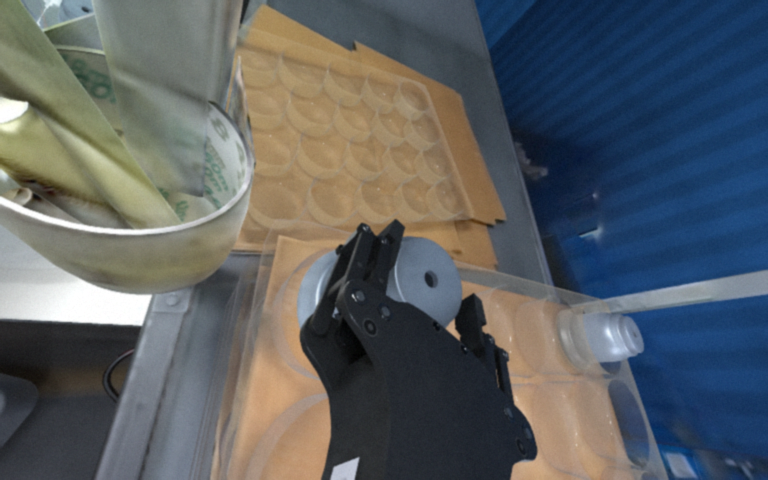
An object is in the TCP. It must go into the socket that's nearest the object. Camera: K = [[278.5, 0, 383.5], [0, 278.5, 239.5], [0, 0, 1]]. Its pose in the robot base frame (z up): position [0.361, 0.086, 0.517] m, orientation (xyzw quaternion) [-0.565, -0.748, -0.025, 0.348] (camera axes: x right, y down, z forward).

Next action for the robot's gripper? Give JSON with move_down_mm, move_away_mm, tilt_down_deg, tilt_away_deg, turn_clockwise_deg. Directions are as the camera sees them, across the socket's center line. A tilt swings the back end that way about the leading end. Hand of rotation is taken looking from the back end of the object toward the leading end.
{"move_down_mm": 0.3, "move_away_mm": -4.5, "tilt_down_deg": 0, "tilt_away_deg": -1, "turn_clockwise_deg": 0}
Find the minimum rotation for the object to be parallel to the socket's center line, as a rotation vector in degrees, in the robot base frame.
[1, 1, 0]
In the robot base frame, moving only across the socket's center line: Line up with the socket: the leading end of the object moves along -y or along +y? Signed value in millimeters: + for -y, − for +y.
3.6
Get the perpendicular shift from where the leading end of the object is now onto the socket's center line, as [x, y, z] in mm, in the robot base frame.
[2.6, -3.6, 0.0]
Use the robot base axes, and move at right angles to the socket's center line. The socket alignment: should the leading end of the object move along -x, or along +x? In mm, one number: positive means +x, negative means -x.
2.6
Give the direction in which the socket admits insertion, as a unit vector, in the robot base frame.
[0.00, 0.00, -1.00]
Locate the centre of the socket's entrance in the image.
(350, 309)
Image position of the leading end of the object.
(356, 306)
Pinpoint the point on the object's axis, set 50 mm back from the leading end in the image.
(395, 292)
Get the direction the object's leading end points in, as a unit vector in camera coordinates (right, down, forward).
[-0.56, 0.36, 0.75]
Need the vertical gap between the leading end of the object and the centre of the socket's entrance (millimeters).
1.7 mm
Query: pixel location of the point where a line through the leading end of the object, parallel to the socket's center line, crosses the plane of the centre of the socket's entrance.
(355, 307)
